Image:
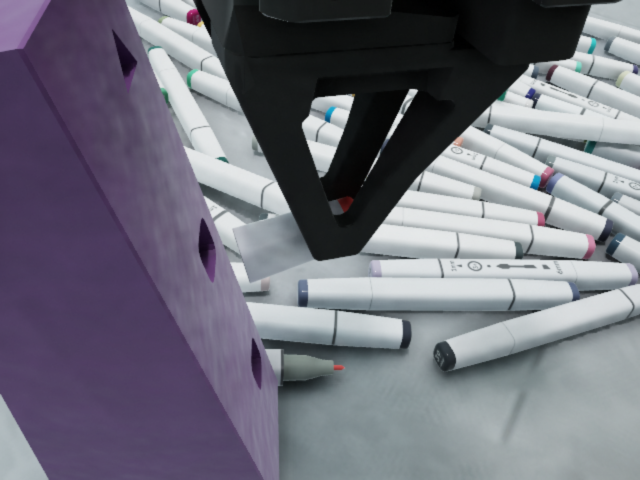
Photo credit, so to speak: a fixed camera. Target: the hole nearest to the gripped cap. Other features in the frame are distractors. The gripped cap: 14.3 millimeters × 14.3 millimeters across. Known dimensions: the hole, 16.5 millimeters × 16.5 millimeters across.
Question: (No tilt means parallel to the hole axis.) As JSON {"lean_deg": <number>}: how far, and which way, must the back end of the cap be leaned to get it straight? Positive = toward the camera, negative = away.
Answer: {"lean_deg": 12}
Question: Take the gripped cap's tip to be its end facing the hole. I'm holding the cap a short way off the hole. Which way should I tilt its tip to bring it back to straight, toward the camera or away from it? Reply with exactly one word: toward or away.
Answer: away
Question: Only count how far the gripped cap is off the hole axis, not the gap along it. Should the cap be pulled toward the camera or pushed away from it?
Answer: pushed
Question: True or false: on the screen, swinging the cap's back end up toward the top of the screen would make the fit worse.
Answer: True
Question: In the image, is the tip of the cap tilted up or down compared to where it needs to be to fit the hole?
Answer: down
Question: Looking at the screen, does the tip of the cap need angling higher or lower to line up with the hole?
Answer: Higher
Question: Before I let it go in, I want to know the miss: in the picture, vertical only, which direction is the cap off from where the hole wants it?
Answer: Down
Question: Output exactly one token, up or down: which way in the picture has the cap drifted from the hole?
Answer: down
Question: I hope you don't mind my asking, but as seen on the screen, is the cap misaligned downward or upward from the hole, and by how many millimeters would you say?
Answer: Downward, 3.3 mm
